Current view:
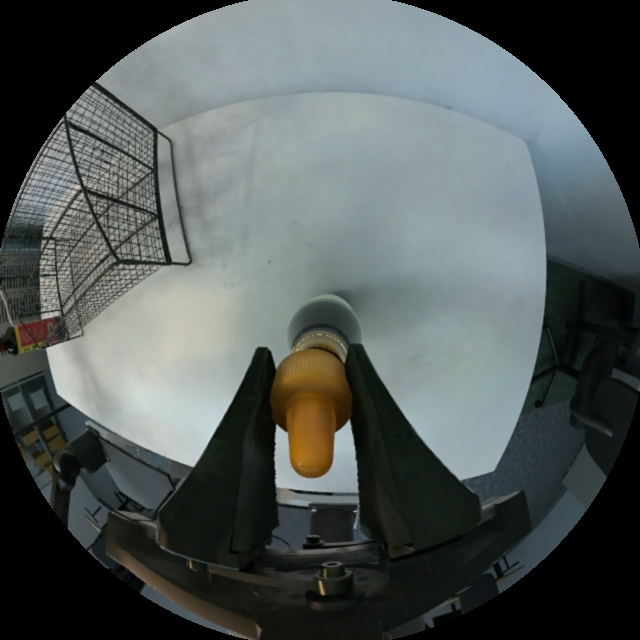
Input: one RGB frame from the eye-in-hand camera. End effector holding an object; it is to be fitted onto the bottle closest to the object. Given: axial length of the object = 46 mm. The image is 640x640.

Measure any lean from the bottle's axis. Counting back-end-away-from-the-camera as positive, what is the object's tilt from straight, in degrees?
5 degrees
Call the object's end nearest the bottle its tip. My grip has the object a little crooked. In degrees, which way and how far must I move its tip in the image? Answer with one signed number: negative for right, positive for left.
-7°
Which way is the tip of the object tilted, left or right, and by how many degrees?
Left, 7 degrees
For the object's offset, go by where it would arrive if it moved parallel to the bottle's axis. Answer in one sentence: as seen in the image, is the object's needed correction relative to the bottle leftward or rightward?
Its needed correction is rightward.
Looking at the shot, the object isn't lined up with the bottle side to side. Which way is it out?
Left
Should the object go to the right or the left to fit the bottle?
It should go to the right.
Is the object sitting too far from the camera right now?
Yes
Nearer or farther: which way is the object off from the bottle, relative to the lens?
Farther
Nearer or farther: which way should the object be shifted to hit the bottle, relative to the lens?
Nearer
